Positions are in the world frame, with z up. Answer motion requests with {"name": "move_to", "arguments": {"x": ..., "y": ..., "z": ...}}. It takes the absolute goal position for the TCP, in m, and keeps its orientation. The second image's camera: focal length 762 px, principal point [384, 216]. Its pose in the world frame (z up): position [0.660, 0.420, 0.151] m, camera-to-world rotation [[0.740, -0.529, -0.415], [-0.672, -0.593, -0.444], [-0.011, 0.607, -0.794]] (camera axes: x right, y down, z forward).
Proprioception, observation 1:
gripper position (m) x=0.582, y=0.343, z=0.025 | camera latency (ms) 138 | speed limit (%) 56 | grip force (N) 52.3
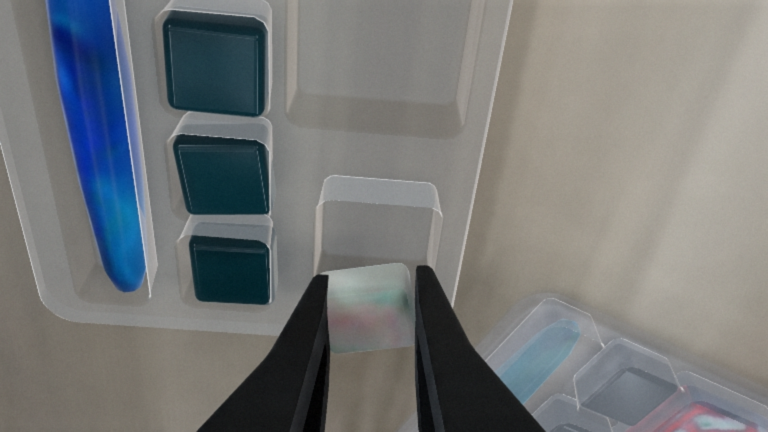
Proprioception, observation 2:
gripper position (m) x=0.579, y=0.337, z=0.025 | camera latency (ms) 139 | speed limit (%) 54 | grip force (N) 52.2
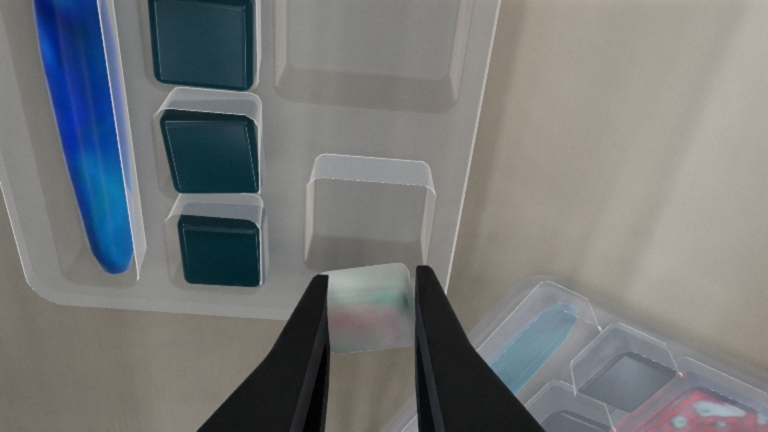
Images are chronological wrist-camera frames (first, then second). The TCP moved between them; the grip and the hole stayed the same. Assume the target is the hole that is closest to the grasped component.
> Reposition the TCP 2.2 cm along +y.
{"name": "move_to", "arguments": {"x": 0.579, "y": 0.359, "z": 0.025}}
